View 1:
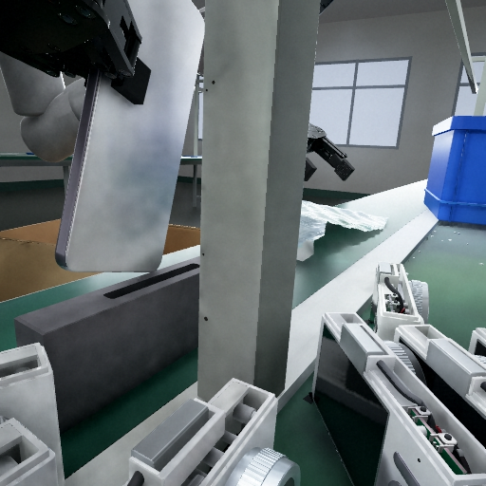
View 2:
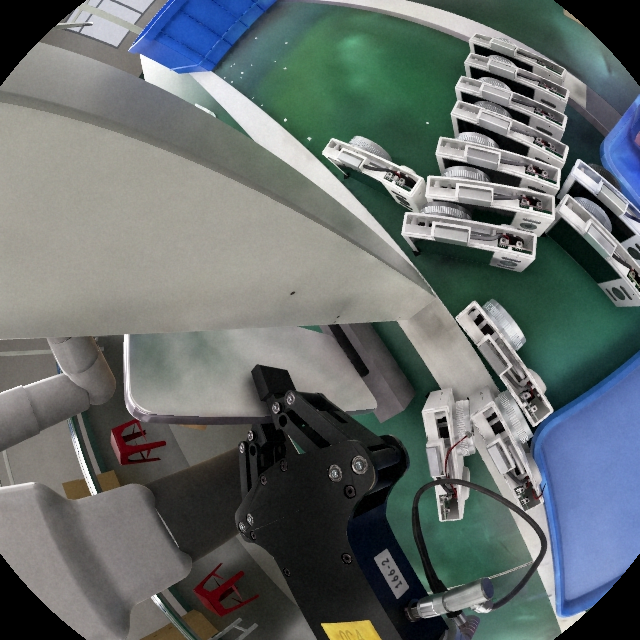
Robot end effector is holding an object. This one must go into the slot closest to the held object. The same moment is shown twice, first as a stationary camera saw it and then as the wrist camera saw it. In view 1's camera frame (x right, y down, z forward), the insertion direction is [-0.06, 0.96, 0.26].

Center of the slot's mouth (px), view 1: (158, 278)
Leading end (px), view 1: (114, 271)
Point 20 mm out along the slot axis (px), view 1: (158, 248)
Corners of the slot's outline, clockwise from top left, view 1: (101, 295), (193, 262), (203, 265), (112, 299)
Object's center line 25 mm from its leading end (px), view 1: (122, 228)
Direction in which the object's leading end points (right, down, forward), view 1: [-0.18, 0.98, -0.01]
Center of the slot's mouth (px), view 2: (341, 338)
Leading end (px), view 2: (352, 372)
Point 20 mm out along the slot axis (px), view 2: (331, 339)
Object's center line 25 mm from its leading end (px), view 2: (334, 370)
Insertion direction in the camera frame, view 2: [0.50, 0.00, 0.87]
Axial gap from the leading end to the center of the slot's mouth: 12.1 mm
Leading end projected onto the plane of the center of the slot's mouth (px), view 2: (358, 369)
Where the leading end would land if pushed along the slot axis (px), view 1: (114, 291)
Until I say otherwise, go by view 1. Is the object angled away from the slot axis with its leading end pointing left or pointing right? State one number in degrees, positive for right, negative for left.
-11
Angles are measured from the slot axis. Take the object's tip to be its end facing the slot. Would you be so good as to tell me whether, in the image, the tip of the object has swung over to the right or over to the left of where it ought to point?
It has swung 11° over to the left.
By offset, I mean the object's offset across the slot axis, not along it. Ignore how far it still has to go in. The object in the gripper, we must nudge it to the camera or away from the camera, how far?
Away from the camera, 18.0 mm.
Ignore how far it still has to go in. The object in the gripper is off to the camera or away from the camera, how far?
To the camera, 18.0 mm.
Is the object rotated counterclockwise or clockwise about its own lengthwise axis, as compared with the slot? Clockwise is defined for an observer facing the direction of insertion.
Counterclockwise
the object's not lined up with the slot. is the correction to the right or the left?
to the right
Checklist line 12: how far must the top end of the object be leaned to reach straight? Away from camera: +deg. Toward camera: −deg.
-13°
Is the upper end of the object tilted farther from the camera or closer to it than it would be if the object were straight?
farther
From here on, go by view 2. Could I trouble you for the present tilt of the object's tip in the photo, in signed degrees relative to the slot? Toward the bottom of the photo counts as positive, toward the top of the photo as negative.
+15°
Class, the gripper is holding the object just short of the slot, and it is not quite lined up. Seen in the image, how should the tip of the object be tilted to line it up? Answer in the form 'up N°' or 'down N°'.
up 15°
